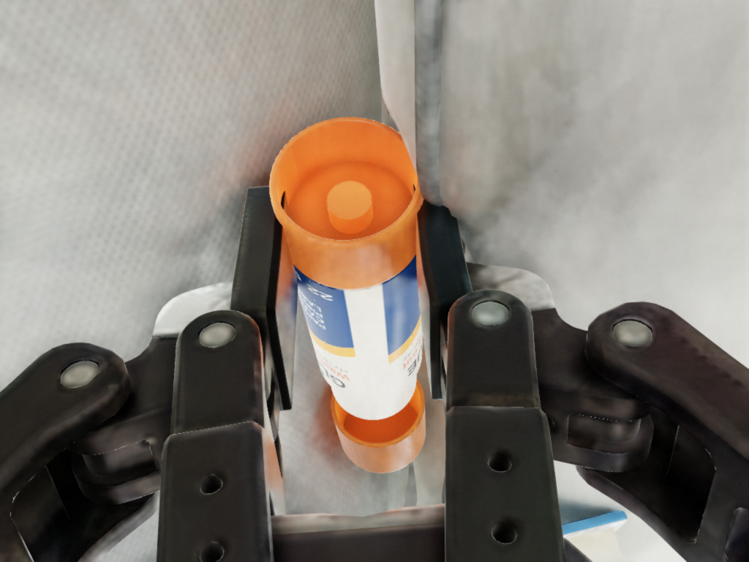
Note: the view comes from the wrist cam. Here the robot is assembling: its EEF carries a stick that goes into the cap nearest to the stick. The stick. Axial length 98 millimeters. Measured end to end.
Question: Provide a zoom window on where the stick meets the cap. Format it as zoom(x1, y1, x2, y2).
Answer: zoom(200, 170, 560, 530)
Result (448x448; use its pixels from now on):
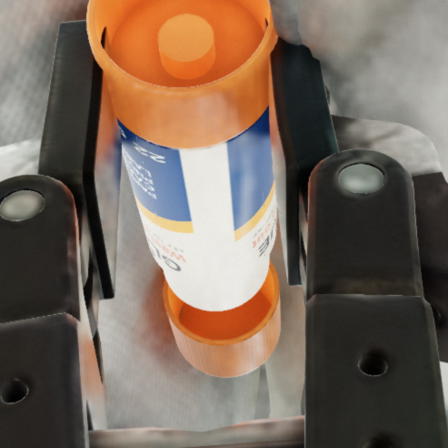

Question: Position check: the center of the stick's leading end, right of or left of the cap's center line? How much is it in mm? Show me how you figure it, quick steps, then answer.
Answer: Leading end at [215, 259], cap at [221, 288]
Gap along the axis ≈ 12.7 mm
Pushed straight in, it lands at [219, 282]
Its miss has a component of 0.3 px left
Scale that way ≈ 4.37 px/mm
Offset = 0.3 / 4.37 = 0.1 mm
Final answer: left, 0.1 mm

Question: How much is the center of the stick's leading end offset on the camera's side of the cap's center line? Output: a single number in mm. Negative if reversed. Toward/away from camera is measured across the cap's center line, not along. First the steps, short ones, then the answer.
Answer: Leading end at [215, 259], cap at [221, 288]
Gap along the axis ≈ 12.7 mm
Pushed straight in, it lands at [219, 282]
Its miss has a component of 6.3 px away from the camera
Scale that way ≈ 4.05 px/mm
Offset = 6.3 / 4.05 = 1.6 mm
Final answer: -1.6

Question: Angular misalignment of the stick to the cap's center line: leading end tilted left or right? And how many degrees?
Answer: left, 1°

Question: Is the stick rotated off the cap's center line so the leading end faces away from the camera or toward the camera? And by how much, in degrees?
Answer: away, 4°

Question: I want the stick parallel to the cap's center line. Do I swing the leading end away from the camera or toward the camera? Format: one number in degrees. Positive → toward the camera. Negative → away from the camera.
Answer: 4

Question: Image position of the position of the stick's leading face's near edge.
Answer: [224, 310]

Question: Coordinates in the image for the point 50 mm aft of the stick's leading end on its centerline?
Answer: [202, 161]

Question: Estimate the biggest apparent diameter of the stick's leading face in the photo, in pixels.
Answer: 107 px

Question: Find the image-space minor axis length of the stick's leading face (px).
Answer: 100 px

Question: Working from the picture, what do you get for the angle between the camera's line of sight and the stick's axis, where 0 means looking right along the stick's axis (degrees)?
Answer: 20°

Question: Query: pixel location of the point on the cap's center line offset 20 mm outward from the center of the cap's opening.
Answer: [214, 251]

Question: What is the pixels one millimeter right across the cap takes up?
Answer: 4.4

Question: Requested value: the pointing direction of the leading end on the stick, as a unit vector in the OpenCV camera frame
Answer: [0.05, 0.45, 0.89]

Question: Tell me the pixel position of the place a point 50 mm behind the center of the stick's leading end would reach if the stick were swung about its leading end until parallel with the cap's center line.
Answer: [196, 143]

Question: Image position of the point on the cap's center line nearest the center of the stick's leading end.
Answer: [217, 266]

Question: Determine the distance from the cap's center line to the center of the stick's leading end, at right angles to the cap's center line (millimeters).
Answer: 1.6 mm
